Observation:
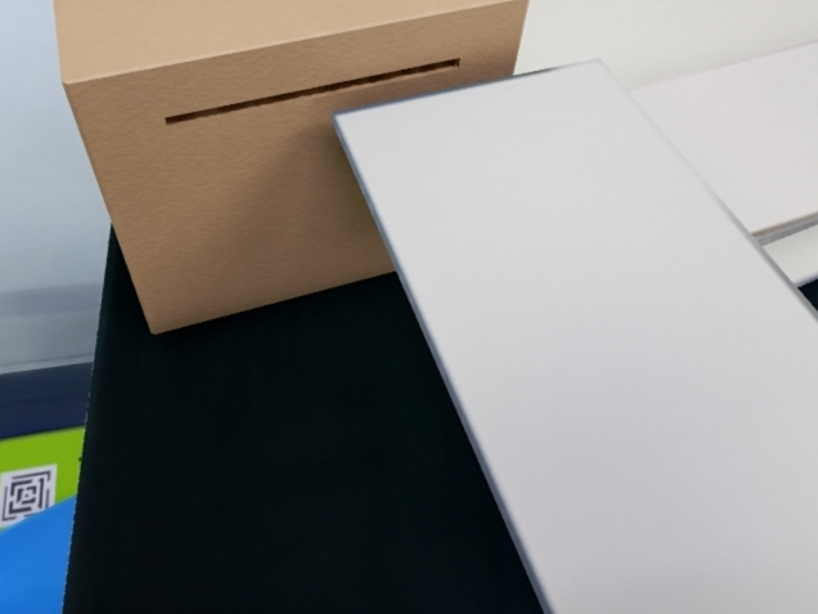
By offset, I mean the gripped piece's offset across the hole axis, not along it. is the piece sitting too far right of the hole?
yes
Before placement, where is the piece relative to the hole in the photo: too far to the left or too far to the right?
It's too far to the right.
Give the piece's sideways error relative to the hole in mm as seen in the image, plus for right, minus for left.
+25 mm
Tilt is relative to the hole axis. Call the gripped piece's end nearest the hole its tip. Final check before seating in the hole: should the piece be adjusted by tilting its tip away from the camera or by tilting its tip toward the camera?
It should be adjusted by tilting its tip 7.2° toward the camera.
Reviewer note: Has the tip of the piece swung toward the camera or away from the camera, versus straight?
The tip has swung 7.2° away from the camera.
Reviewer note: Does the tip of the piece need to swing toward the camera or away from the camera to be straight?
The tip needs to swing 7.2° toward the camera.
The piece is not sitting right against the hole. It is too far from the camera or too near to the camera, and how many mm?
Too far from the camera, by 11 mm.
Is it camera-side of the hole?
No.
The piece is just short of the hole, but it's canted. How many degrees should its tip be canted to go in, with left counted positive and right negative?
-2.8°
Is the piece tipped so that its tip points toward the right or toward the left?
Its tip points toward the left.
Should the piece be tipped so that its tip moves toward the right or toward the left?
Its tip should move toward the right.
